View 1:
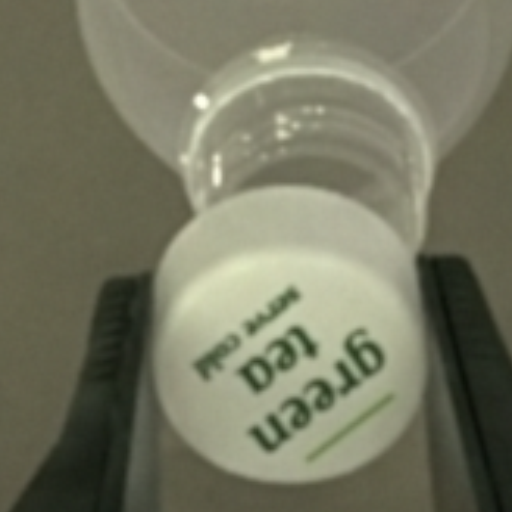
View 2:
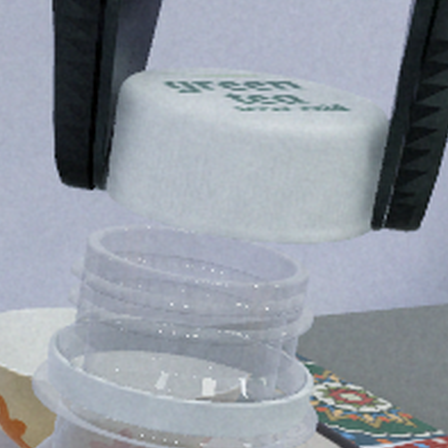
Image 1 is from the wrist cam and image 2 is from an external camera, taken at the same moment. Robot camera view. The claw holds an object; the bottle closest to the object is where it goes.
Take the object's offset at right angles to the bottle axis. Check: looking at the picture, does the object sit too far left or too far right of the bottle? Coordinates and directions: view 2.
Too far right
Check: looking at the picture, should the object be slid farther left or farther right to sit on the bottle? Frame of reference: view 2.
Farther left
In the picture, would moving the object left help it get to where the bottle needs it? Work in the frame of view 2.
Yes
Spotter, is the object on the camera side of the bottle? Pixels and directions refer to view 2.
No
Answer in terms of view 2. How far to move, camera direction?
4.7 mm toward the camera.
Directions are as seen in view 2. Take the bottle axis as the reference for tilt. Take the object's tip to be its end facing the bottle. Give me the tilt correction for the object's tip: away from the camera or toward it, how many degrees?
Toward the camera, 4°
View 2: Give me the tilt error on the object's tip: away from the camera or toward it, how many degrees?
Away from the camera, 4°
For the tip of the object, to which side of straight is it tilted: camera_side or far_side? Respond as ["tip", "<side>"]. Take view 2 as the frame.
["tip", "far_side"]
